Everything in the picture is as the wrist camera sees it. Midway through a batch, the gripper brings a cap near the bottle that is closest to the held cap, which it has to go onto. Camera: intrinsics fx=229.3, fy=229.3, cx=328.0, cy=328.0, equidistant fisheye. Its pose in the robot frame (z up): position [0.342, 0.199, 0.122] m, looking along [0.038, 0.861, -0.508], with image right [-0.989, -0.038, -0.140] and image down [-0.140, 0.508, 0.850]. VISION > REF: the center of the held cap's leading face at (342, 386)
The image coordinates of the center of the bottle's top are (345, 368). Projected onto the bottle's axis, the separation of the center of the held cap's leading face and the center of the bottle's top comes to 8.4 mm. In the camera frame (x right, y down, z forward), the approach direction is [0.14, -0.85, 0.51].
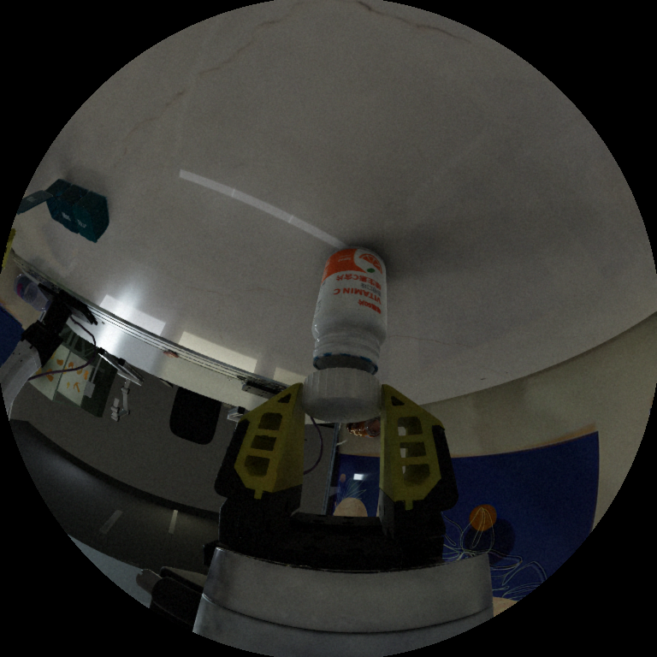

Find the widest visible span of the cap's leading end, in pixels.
77

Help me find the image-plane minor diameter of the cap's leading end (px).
33

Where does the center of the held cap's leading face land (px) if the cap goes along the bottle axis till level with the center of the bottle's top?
(343, 372)

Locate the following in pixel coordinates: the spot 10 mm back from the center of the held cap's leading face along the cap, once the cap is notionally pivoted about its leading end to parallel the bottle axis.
(339, 403)

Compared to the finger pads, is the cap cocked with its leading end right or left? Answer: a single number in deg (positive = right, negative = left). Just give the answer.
-1

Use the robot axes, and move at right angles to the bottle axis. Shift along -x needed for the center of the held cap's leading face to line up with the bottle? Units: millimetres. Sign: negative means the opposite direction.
0

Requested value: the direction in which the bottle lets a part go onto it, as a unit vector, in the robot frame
[0.00, 0.00, -1.00]

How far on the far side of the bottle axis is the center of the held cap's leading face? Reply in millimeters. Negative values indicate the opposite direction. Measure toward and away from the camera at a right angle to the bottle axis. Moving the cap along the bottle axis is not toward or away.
6

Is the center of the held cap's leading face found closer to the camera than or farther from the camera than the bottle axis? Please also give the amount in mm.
6 mm farther

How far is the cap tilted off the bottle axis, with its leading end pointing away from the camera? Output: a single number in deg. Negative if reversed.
9

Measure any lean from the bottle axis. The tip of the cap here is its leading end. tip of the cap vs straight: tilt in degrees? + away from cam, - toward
+9°

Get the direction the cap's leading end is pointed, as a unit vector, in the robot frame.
[0.07, 0.16, -0.98]

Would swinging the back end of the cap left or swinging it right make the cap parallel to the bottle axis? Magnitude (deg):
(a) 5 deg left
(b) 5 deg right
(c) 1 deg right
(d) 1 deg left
a

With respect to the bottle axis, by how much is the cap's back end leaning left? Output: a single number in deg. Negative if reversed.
-5

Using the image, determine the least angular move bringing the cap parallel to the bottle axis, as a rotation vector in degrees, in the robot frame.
[-9, 4, 0]

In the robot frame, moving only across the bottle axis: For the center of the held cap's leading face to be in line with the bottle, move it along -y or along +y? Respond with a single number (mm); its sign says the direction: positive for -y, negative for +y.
6
